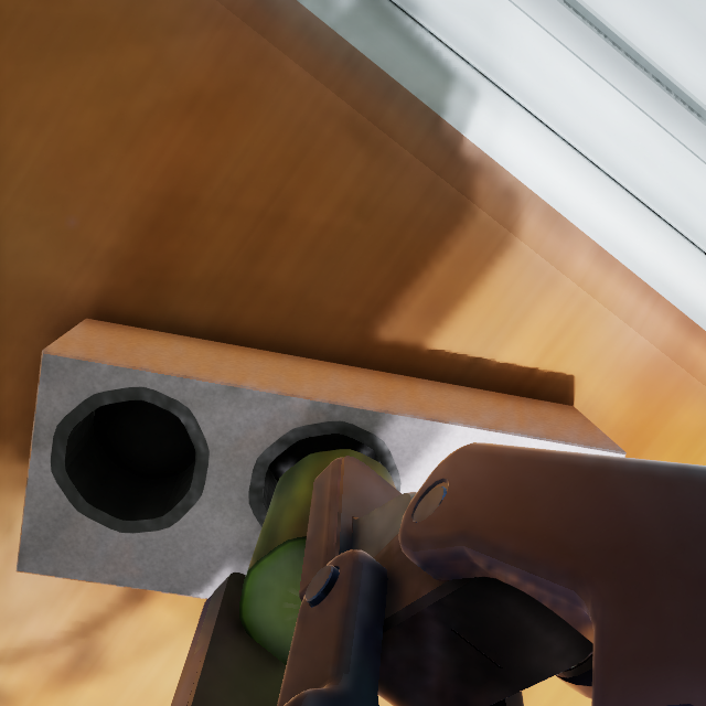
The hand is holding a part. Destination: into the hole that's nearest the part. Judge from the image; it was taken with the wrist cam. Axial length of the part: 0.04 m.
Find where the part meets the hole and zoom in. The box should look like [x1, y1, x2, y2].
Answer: [220, 350, 450, 580]
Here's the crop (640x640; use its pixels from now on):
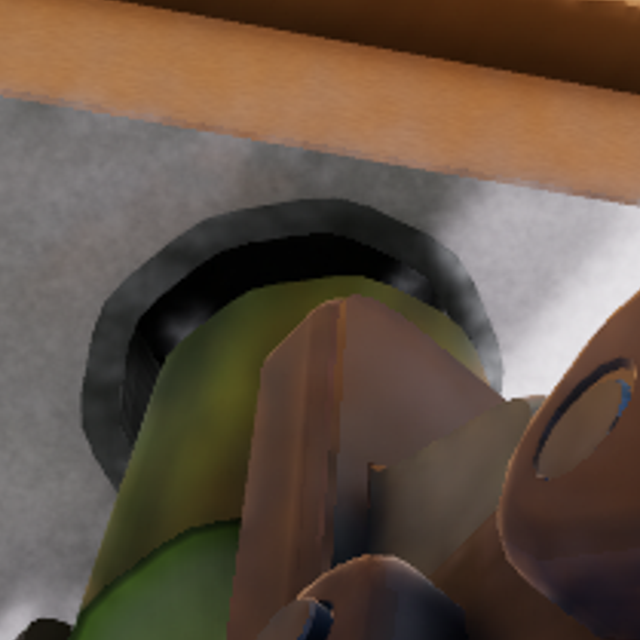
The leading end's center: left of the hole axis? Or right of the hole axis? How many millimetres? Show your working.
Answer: Leading end at [326, 443], hole at [297, 397]
Gap along the axis ≈ 8.8 mm
Pushed straight in, it lands at [321, 396]
Its miss has a component of 24.2 px right
Scale that way ≈ 12.5 px/mm
Offset = 24.2 / 12.5 = 1.9 mm
Answer: Right, 1.9 mm
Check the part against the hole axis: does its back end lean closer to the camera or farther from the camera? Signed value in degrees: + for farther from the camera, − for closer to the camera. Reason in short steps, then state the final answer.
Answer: If it were straight, the part would be seen about 25° from end-on
It's seen about 24° from end-on
Its back end leans 25 - 24 = 1° closer to the camera, so its leading end points farther from the camera
Answer: -1
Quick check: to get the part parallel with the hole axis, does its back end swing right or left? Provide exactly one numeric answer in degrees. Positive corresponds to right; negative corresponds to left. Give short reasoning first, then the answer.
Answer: Leading end at [326, 443]
10 mm back along its center line: [319, 500]
If it were straight, that would be at [333, 502]
The difference has a component of 13.8 px left
At about 13.95 px/mm, that's 13.8 / 13.95 = 1.0 mm
Its back end leans asin(1.0 / 10) = 6° that way, so its leading end points right
Answer: 6
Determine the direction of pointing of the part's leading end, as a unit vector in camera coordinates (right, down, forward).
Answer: [0.03, -0.22, 0.98]
